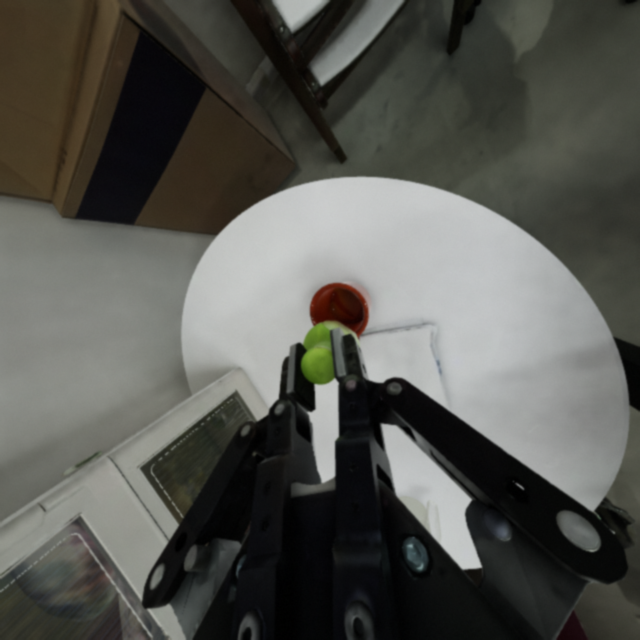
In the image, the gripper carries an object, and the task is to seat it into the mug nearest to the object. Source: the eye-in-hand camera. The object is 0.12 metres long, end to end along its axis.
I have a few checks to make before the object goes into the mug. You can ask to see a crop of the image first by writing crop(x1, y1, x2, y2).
crop(290, 250, 480, 440)
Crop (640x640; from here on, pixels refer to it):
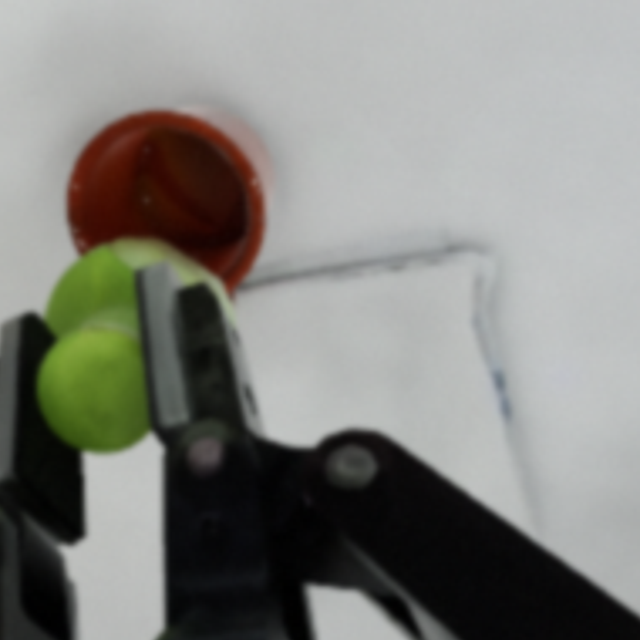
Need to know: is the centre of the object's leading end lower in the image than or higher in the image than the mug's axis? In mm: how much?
Lower, 2.5 mm
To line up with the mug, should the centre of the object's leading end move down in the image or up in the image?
Up
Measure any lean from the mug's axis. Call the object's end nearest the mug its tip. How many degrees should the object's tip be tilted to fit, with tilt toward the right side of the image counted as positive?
9°
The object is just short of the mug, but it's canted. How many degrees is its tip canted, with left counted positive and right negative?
+9°
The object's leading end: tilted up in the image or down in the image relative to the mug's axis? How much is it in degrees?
Down, 13°
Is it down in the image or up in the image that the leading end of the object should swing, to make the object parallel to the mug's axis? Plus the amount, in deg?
Up, 13°
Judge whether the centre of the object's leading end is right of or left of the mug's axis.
Right
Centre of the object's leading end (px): (171, 286)
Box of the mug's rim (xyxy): [74, 121, 254, 303]
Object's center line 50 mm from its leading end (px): (151, 313)
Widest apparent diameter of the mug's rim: 188 px
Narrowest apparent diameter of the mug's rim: 173 px
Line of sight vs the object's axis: 10°
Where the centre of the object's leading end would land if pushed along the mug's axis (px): (219, 227)
